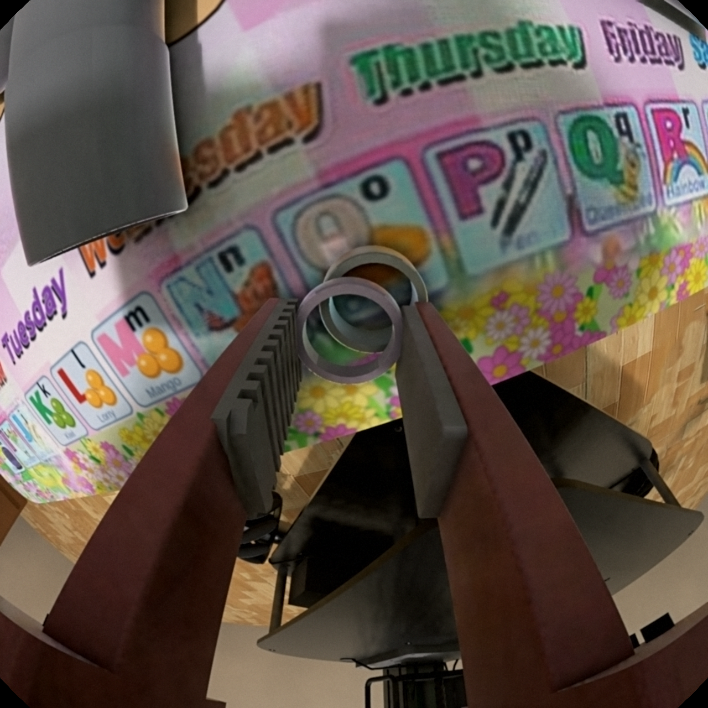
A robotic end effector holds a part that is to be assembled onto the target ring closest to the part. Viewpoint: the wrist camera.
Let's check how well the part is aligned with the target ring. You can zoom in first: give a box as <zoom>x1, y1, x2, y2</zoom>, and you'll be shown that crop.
<zoom>230, 170, 530, 470</zoom>
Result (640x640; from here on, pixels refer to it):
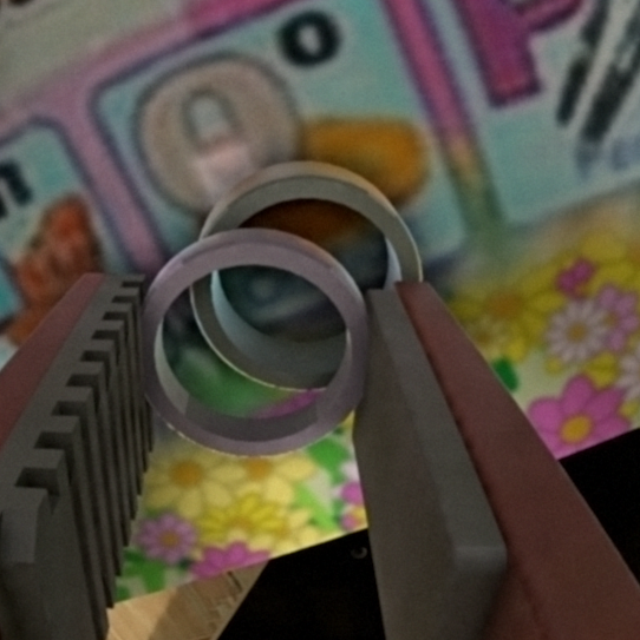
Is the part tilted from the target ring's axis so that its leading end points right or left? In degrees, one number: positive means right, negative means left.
0
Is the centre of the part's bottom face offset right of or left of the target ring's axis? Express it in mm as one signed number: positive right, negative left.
-6
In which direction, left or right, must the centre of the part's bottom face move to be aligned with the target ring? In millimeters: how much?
right, 6 mm
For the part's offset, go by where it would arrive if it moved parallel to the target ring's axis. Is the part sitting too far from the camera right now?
Yes
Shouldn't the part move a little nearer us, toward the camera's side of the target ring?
Yes
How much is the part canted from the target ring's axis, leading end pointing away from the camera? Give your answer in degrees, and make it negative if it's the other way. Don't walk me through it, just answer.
1
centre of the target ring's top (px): (307, 290)
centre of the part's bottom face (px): (254, 338)
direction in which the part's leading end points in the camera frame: [0.01, -0.48, 0.88]
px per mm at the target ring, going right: 9.6
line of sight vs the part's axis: 24°
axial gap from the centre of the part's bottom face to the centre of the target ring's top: 2 mm
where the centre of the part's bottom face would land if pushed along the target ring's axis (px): (254, 331)
